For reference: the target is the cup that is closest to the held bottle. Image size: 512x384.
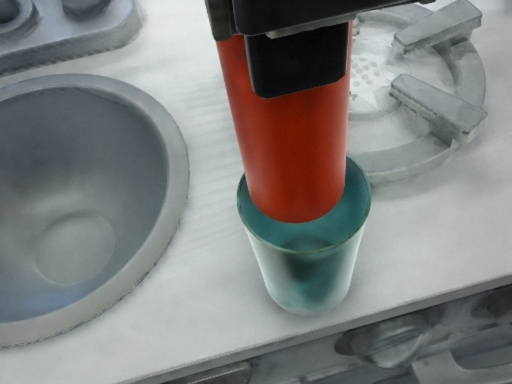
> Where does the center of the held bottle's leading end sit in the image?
(296, 183)
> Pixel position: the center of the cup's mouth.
(303, 193)
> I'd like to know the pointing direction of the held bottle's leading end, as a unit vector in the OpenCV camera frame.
[0.10, 0.54, 0.83]
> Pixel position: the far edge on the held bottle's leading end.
(294, 145)
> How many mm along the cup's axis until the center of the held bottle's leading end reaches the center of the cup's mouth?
1.0 mm
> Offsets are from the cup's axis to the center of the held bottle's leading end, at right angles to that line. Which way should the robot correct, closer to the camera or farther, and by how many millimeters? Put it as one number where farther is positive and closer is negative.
-3.9 mm
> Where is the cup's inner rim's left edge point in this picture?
(239, 196)
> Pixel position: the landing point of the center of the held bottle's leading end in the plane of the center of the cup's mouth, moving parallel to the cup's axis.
(296, 184)
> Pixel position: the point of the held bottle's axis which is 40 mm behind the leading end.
(289, 108)
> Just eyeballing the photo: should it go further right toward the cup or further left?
It should go further right.
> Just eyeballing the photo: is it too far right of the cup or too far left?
It's too far left.
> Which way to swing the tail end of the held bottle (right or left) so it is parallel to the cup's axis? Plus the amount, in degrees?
right, 1°
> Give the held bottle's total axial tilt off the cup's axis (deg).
1°
